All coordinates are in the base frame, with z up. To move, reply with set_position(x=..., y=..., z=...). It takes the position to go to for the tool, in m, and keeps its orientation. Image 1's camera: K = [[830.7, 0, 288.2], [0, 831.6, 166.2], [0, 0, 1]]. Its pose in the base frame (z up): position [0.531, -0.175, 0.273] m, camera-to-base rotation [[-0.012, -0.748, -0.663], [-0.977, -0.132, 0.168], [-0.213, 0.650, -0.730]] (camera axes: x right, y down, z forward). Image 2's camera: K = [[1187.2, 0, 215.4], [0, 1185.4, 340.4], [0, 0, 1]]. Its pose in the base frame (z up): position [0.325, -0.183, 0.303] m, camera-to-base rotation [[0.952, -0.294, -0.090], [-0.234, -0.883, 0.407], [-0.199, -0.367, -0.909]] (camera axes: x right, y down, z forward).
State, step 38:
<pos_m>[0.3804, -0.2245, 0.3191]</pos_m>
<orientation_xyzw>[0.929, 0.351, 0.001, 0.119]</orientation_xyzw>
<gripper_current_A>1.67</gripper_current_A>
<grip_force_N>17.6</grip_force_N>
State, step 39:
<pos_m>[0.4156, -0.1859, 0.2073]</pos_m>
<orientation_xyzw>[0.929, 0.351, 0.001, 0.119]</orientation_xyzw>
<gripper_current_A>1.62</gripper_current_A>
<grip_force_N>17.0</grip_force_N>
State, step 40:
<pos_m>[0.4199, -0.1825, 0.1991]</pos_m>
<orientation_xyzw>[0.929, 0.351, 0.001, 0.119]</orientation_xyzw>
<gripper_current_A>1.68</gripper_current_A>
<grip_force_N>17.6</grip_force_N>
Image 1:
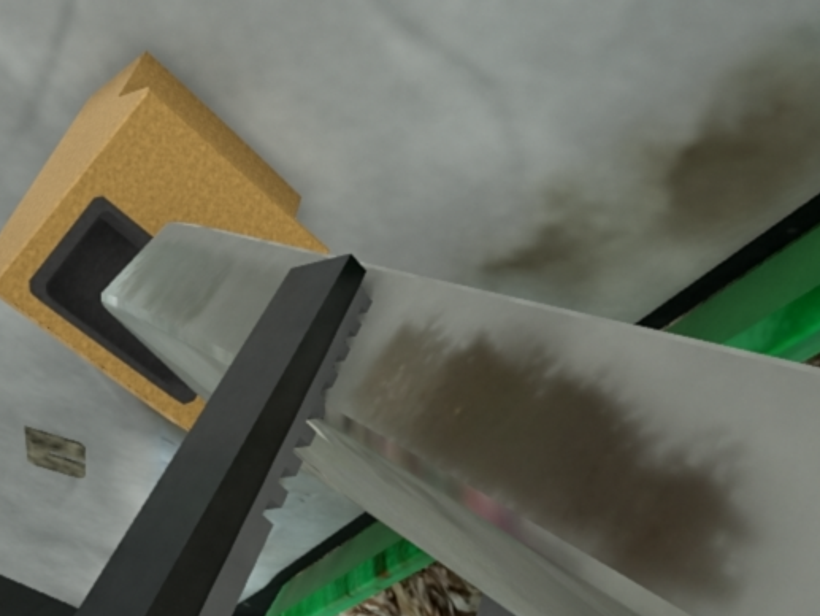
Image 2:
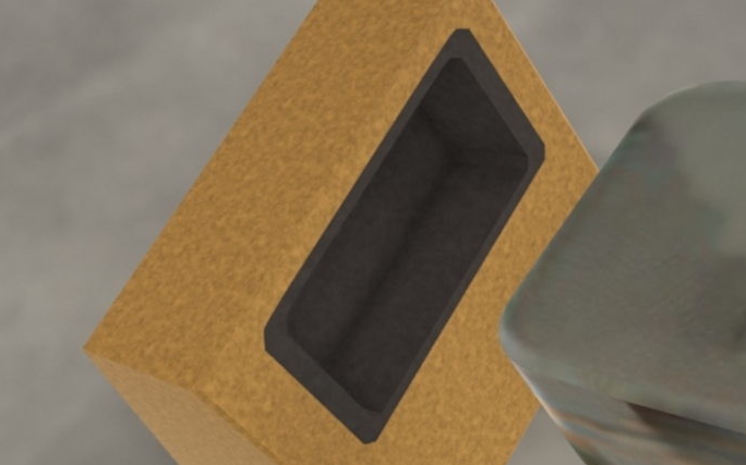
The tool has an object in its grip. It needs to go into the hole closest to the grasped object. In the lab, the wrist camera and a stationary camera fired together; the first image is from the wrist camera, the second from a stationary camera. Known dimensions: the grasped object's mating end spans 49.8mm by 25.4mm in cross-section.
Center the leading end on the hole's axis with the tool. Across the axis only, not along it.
set_position(x=0.4199, y=-0.1827, z=0.1989)
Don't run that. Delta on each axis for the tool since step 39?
[0.0043, 0.0034, -0.0082]
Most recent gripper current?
1.68 A
